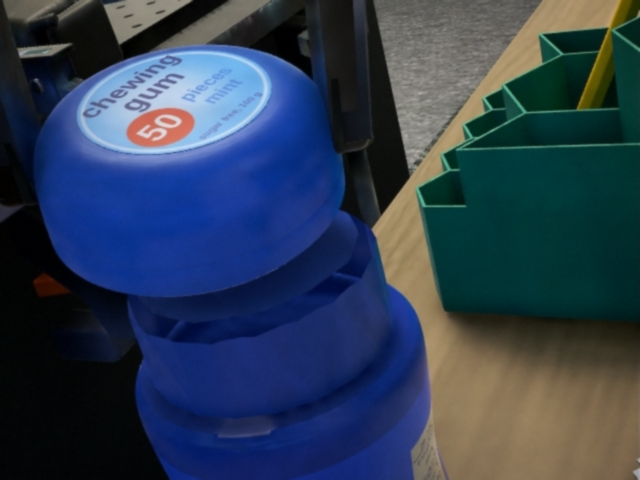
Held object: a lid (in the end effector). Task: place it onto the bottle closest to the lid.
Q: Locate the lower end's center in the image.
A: x=198, y=200
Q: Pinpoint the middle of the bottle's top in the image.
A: x=246, y=255
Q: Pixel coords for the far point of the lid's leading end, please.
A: x=178, y=127
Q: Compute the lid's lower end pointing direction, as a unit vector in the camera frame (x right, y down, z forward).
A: [0.12, 0.78, 0.62]
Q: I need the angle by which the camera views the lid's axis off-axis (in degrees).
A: 56
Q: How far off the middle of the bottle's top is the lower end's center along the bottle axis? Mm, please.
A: 12.1 mm
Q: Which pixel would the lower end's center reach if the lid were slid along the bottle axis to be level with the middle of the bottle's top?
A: x=216, y=256
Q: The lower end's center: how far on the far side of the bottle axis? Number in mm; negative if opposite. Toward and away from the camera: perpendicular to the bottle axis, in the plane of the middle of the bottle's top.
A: 3.4
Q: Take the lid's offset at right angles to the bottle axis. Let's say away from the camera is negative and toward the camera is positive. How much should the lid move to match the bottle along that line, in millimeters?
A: +3.4 mm
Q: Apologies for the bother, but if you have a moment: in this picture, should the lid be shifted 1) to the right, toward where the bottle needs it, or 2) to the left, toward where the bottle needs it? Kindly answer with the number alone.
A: 1
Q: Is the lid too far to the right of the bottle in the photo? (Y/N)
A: N
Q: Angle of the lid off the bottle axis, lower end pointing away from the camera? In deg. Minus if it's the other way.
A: 12
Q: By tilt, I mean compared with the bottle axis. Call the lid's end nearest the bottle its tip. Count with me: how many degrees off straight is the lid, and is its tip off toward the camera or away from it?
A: 12 degrees, away from the camera.
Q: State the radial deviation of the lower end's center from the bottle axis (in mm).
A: 6.3
